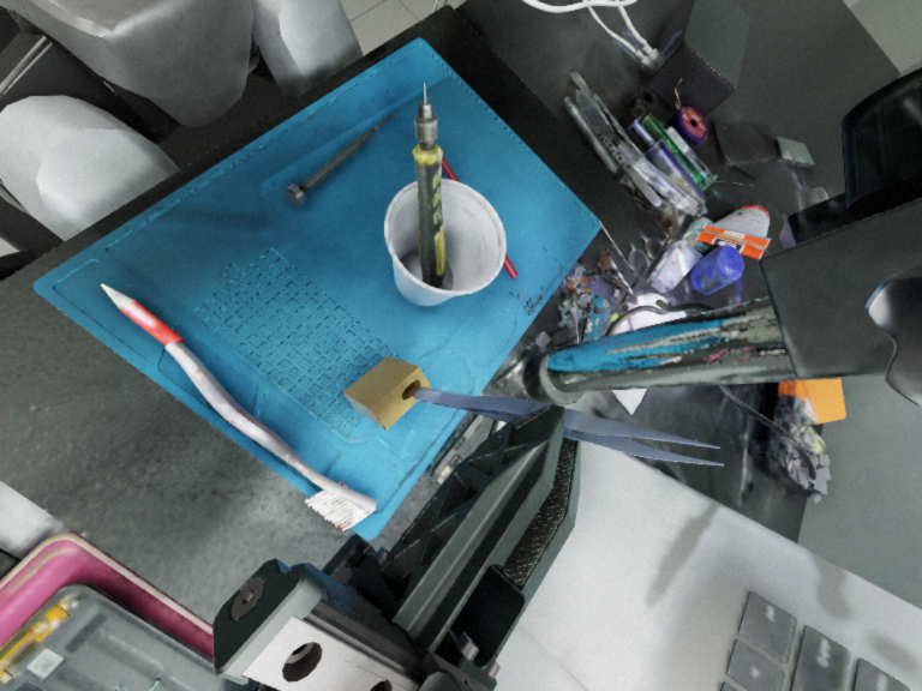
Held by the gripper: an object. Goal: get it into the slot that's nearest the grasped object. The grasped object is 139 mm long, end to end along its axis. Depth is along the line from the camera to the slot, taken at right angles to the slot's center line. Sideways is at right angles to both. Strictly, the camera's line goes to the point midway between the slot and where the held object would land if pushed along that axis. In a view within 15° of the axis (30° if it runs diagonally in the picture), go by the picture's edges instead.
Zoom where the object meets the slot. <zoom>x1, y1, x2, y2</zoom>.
<zoom>370, 320, 500, 450</zoom>
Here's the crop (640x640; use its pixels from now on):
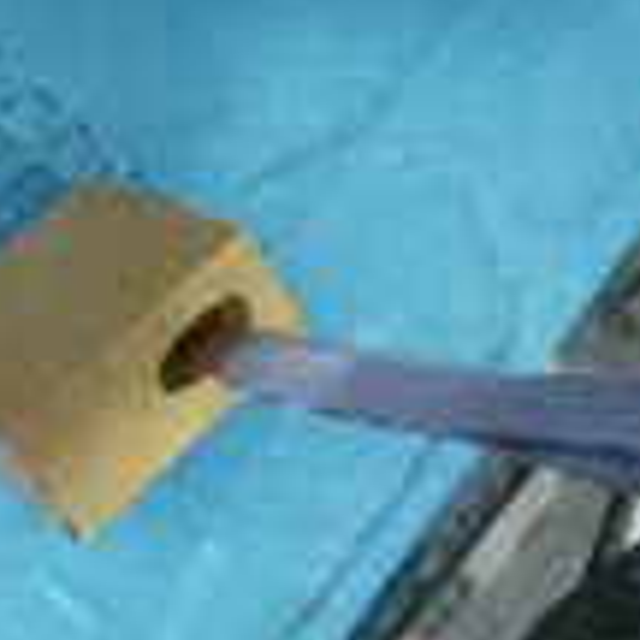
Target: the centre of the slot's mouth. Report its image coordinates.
[205, 344]
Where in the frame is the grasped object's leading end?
[231, 354]
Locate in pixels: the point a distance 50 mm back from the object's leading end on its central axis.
[540, 422]
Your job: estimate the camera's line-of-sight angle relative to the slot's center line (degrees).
35 degrees
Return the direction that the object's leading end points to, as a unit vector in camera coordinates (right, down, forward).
[-0.67, -0.02, 0.74]
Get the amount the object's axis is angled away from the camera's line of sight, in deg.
36 degrees
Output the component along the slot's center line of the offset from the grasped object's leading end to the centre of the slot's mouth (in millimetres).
1.5 mm
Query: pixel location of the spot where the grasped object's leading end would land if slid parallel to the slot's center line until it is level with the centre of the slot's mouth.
[223, 351]
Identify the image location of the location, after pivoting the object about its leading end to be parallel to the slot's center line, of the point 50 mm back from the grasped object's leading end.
[526, 483]
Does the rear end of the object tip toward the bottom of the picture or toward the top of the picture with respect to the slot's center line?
Up
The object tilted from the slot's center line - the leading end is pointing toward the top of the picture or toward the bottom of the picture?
Down
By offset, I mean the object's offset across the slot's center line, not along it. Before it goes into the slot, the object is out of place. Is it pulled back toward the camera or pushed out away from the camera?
Pushed out
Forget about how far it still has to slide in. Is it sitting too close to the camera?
No
